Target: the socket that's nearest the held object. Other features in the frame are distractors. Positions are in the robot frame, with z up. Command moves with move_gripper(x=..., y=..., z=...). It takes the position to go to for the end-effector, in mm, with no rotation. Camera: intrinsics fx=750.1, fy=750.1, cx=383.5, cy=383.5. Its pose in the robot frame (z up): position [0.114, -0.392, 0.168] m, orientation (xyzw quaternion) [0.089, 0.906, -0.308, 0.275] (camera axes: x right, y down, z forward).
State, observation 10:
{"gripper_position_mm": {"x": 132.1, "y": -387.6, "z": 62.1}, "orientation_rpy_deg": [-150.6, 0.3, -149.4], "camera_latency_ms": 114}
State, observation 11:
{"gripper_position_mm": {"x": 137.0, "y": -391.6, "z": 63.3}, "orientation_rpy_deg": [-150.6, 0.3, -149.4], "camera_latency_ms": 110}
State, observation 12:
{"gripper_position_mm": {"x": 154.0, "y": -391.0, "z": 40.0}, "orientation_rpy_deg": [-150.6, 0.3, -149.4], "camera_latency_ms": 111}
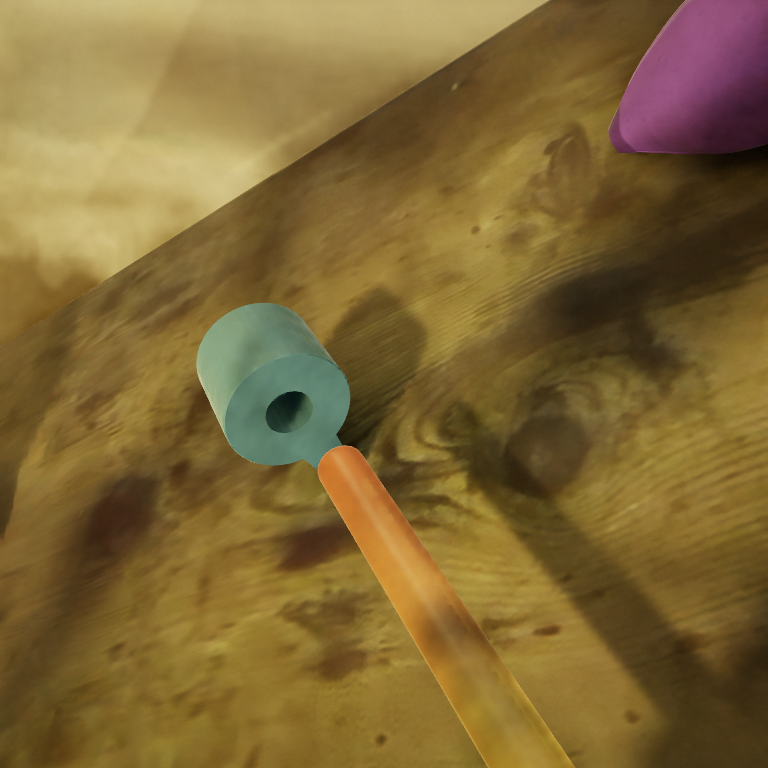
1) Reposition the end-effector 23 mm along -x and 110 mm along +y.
move_gripper(x=131.0, y=-281.0, z=40.0)
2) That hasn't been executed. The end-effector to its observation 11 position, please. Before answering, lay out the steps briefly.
Now at {"x": 154.0, "y": -391.0, "z": 40.0}
Move by {"x": -17.0, "y": -0.6, "z": 23.3}
x: 154.0 - 17.0 = 137.0
y: -391.0 - 0.6 = -391.6
z: 40.0 + 23.3 = 63.3
Final answer: move_gripper(x=137.0, y=-391.6, z=63.3)
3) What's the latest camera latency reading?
111 ms
